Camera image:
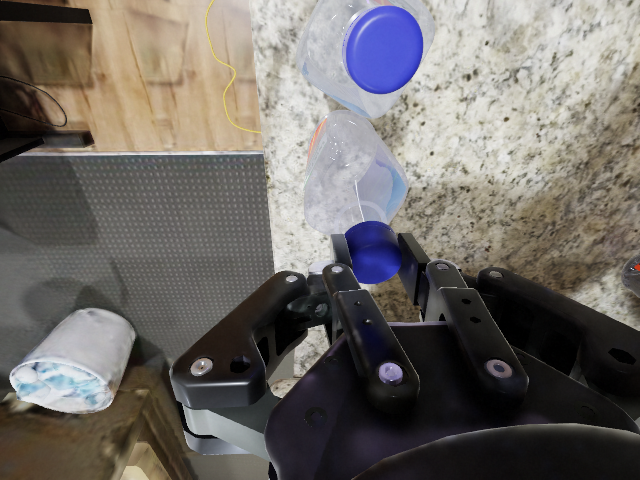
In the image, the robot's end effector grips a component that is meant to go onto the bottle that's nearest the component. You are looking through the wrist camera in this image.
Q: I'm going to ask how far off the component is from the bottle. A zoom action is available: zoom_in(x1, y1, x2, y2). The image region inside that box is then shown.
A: zoom_in(300, 180, 410, 290)
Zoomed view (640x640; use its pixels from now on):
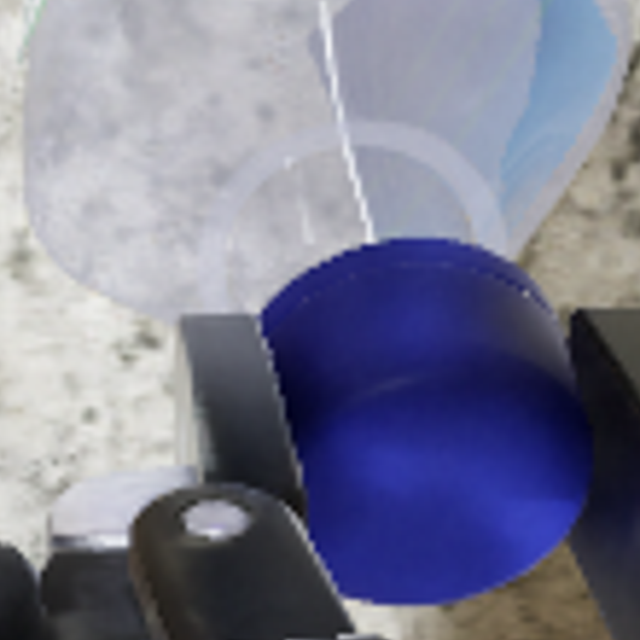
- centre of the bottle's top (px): (368, 338)
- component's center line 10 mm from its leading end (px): (414, 439)
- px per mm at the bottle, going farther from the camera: 8.5
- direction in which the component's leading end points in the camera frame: [-0.03, -0.63, 0.78]
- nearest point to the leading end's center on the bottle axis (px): (377, 374)
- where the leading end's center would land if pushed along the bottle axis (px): (389, 333)
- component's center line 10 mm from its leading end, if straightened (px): (414, 431)
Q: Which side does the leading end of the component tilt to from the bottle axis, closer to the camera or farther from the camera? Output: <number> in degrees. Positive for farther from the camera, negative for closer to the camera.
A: -5
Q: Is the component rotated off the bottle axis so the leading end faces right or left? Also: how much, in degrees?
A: 1° right
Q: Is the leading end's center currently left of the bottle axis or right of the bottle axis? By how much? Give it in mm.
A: 2.1 mm right
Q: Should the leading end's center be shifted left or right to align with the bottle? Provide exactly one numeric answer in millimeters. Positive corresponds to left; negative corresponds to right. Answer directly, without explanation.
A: 2.1
